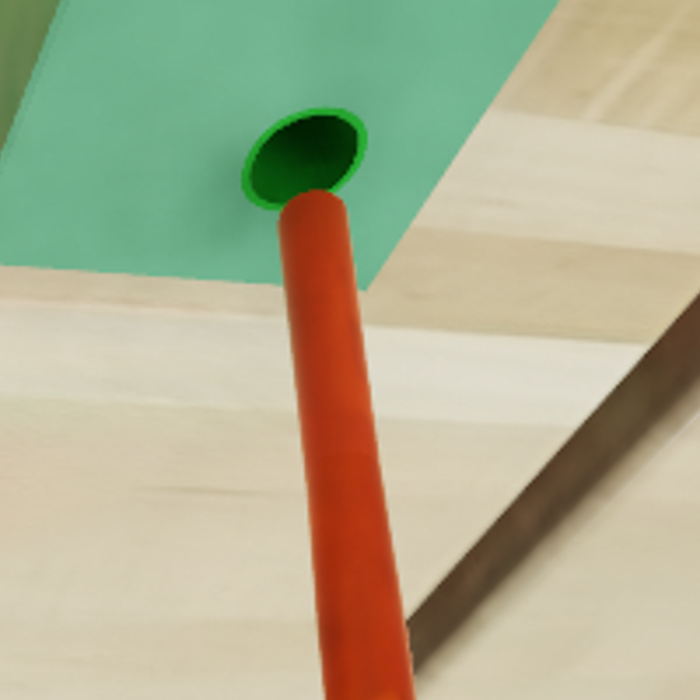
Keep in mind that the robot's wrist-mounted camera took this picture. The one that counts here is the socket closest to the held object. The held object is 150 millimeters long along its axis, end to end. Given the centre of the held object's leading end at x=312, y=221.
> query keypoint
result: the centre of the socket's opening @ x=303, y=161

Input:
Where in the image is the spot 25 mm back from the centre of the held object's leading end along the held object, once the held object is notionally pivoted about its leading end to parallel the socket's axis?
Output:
x=367, y=373
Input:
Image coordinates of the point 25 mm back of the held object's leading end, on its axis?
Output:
x=328, y=361
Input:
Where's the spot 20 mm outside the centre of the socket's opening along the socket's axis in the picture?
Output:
x=347, y=278
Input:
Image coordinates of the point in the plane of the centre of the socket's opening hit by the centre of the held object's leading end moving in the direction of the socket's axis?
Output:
x=291, y=165
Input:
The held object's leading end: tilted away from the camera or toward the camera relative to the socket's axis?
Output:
away
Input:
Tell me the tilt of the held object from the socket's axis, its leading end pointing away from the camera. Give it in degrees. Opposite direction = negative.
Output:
11
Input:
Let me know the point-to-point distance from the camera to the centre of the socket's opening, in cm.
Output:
25.5 cm
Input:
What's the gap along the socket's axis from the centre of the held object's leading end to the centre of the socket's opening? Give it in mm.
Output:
10 mm
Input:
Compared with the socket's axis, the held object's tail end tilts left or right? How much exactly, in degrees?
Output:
left, 9°
